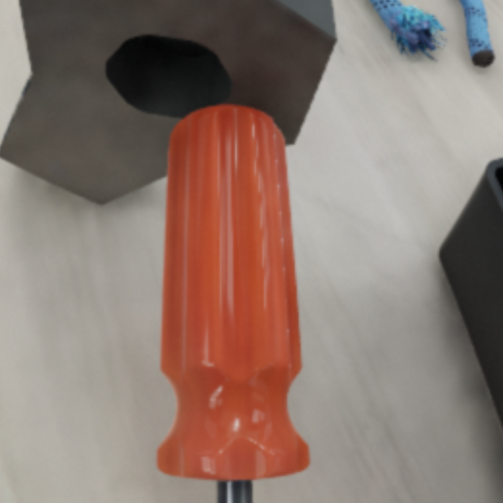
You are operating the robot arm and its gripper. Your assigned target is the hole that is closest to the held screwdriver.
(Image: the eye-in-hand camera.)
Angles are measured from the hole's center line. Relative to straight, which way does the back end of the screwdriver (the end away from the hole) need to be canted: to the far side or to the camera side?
Camera side

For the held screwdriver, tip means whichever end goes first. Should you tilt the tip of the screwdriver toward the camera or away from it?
away

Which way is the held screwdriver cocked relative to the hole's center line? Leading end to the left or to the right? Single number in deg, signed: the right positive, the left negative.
-5.1

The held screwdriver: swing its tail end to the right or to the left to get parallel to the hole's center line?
left

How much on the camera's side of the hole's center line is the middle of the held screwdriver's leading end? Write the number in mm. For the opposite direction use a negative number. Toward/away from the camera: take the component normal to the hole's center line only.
-7

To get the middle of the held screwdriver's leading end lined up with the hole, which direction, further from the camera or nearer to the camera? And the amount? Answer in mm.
7 mm nearer

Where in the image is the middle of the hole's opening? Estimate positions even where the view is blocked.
(168, 80)

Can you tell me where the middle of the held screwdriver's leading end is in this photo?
(226, 127)

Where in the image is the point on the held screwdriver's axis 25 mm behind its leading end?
(228, 216)

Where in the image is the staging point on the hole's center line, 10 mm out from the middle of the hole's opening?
(162, 110)

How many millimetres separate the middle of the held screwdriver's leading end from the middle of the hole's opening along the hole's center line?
8 mm

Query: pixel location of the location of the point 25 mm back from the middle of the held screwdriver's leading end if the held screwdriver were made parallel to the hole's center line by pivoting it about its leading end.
(219, 212)

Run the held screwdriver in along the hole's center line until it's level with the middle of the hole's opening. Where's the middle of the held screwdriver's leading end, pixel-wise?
(228, 104)
